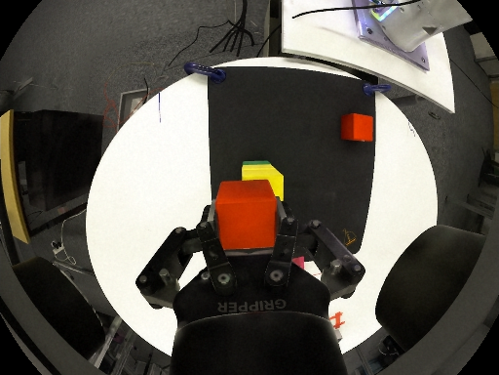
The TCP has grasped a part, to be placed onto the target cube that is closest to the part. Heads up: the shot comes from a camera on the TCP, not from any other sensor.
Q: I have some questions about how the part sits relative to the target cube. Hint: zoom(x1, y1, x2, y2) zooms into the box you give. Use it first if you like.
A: zoom(190, 140, 320, 270)
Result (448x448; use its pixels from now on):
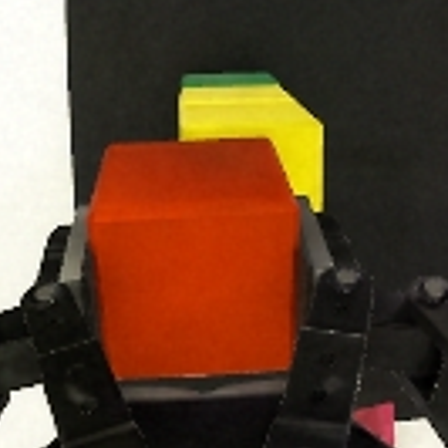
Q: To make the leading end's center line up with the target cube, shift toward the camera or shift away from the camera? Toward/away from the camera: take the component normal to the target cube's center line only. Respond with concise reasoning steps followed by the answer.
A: Leading end at (192, 213), target cube at (254, 192)
Gap along the axis ≈ 26.5 mm
Pushed straight on, it lands at (191, 190)
Its miss has a component of 15.8 px toward the camera
Scale that way ≈ 2.75 px/mm
Offset = 15.8 / 2.75 = 5.7 mm
So: Away
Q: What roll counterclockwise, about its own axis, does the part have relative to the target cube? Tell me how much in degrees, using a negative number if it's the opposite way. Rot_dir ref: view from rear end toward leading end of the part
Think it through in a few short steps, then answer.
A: Across its leading end, its midline runs from (113, 217) to (270, 209)
Matched to the target cube, that would run from (113, 216) to (270, 210)
So it's rolled about 1° counterclockwise
So: 1
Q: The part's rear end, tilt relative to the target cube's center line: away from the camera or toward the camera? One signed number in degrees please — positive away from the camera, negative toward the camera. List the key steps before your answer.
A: If it were straight, the part would be seen about 18° from end-on
It's seen about 26° from end-on
Its rear end leans 26 - 18 = 8° away from the camera, so its leading end points toward the camera
So: 8
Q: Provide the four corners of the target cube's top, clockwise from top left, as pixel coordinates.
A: (183, 127), (322, 123), (320, 253), (187, 259)
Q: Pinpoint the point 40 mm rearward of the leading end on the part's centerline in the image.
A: (196, 280)
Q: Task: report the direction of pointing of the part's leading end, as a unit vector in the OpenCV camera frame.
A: [-0.04, -0.36, 0.93]
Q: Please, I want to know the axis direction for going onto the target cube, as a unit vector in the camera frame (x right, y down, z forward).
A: [-0.03, -0.24, 0.97]
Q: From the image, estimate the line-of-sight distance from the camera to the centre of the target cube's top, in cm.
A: 23.4 cm
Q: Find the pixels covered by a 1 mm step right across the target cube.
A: 2.8
